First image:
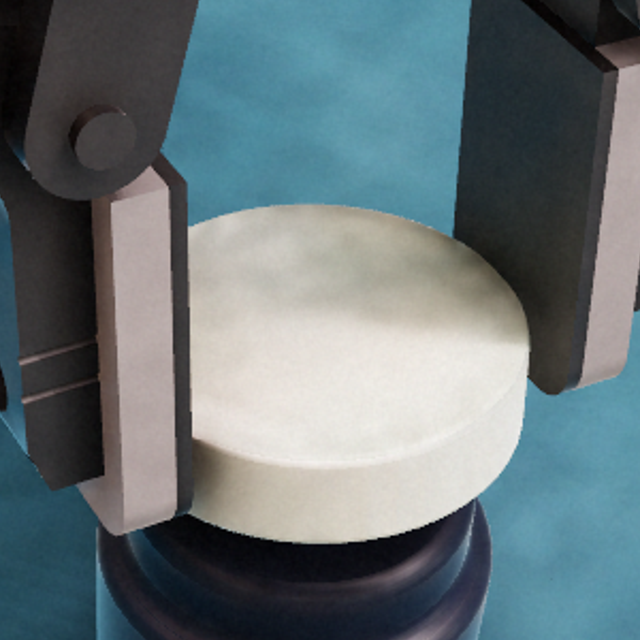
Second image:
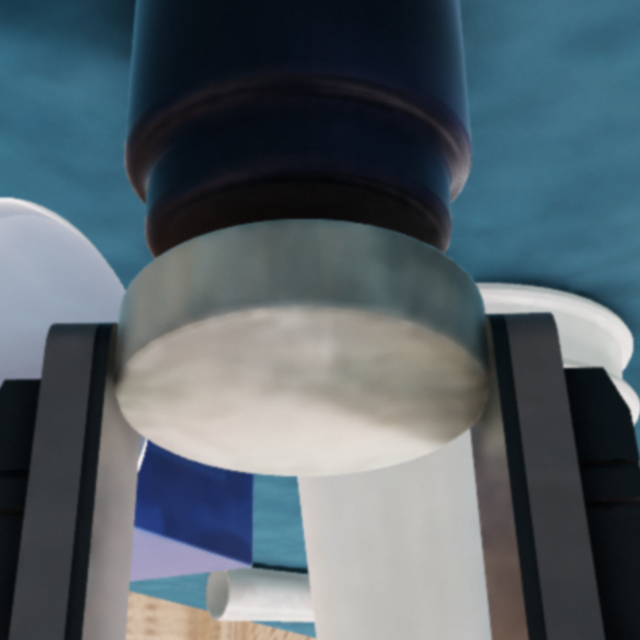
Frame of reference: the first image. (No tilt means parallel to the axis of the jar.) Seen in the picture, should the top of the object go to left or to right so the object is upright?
right

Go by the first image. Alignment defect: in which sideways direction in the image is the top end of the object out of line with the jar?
Left

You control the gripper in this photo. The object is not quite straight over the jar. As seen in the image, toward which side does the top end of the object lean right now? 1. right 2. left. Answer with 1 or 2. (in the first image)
2

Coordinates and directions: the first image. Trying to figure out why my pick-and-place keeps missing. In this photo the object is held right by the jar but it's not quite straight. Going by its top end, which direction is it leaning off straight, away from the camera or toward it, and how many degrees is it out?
Away from the camera, 6°
